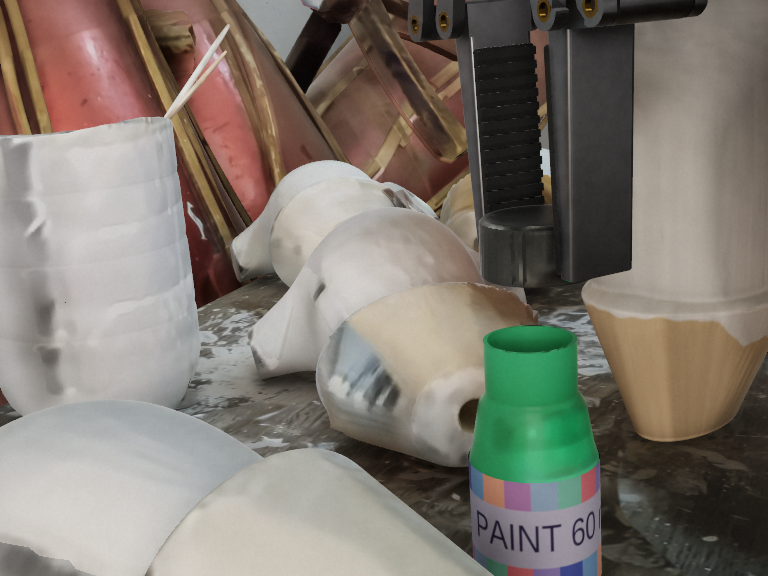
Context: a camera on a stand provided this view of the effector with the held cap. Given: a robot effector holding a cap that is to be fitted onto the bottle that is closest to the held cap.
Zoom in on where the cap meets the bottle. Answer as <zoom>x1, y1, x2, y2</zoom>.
<zoom>460, 150, 700, 390</zoom>
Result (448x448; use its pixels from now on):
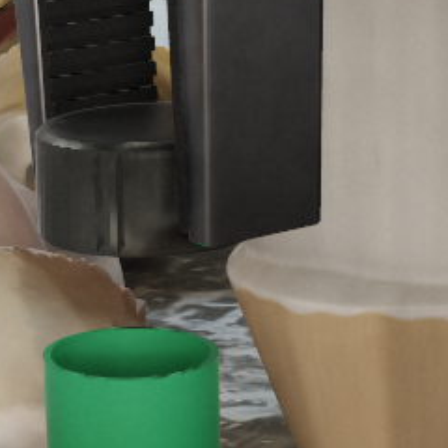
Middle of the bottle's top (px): (130, 352)
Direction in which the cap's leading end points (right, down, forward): [0.08, 0.96, 0.25]
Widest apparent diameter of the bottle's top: 176 px
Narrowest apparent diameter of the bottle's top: 54 px
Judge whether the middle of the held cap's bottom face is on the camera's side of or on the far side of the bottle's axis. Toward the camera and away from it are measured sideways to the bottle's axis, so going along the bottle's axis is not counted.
Far side
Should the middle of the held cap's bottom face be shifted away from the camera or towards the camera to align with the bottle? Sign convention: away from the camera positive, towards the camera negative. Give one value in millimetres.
-4
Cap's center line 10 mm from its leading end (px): (147, 167)
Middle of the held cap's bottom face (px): (149, 228)
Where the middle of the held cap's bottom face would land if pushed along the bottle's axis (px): (153, 344)
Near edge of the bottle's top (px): (130, 380)
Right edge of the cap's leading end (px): (263, 223)
